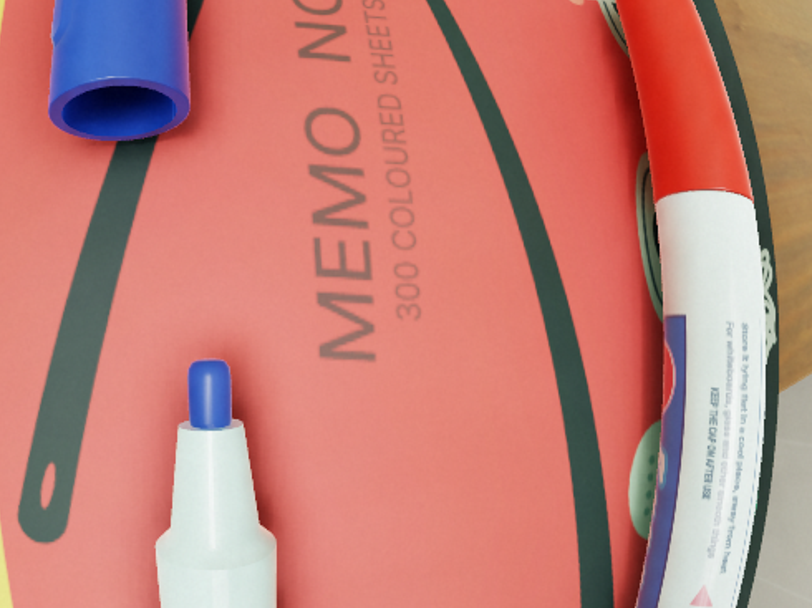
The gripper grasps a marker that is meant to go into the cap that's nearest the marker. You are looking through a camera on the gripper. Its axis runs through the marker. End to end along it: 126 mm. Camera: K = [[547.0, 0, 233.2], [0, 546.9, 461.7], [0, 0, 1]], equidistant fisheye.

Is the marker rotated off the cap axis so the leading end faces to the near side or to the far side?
Near side
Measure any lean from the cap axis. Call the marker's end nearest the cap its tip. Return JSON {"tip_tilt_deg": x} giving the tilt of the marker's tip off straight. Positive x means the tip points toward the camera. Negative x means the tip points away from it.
{"tip_tilt_deg": 7}
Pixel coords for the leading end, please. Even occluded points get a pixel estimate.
(208, 359)
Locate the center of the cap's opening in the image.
(119, 113)
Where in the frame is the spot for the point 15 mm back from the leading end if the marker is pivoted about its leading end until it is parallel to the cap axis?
(216, 520)
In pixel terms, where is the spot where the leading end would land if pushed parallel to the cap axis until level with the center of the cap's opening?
(197, 87)
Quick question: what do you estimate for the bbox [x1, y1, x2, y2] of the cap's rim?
[61, 85, 176, 136]
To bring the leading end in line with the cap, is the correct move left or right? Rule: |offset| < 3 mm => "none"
Left
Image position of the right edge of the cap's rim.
(177, 110)
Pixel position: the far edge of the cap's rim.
(122, 136)
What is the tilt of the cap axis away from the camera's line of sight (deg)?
62
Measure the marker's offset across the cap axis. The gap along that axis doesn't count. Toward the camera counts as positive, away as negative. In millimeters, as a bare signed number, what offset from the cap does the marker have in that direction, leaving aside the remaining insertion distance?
5.1
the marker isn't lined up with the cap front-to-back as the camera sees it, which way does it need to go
back, away from the camera
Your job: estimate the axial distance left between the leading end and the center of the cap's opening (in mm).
27.6
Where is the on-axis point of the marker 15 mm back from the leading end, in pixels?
(214, 514)
